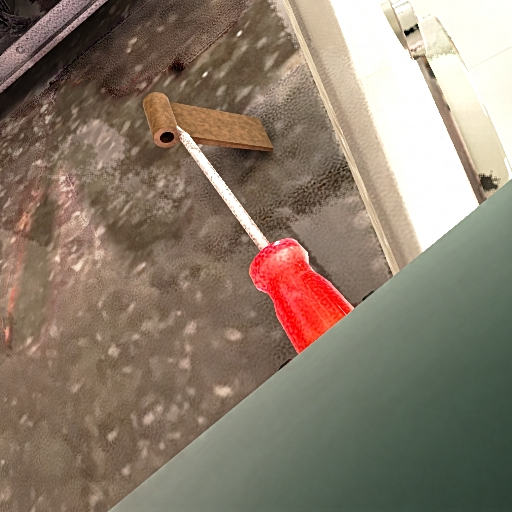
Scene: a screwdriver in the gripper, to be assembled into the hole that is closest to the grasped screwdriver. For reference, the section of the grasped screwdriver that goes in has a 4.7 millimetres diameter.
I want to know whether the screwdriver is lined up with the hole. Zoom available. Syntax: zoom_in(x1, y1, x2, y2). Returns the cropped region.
zoom_in(130, 70, 230, 170)
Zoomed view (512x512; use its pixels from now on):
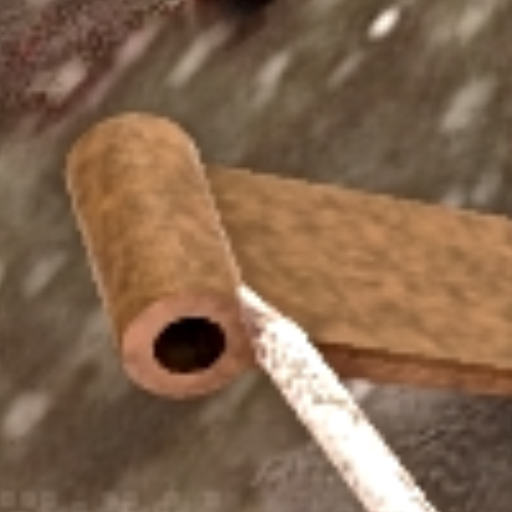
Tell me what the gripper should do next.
Tilt the screwdriver's rear end 11.6° to the left and 3.0° further from the camera, pivoting on its leading end. Shift the screwdriver 6.3 mm to the left and 5.9 mm further from the camera. Then push it straight in.
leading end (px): (240, 292)
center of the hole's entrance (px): (189, 345)
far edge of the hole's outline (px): (198, 371)
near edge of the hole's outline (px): (180, 318)
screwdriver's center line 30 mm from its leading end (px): (378, 482)
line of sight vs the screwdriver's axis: 41.8°
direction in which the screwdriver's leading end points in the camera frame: [-0.50, -0.71, 0.51]
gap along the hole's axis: 1.4 mm
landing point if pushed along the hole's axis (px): (237, 283)
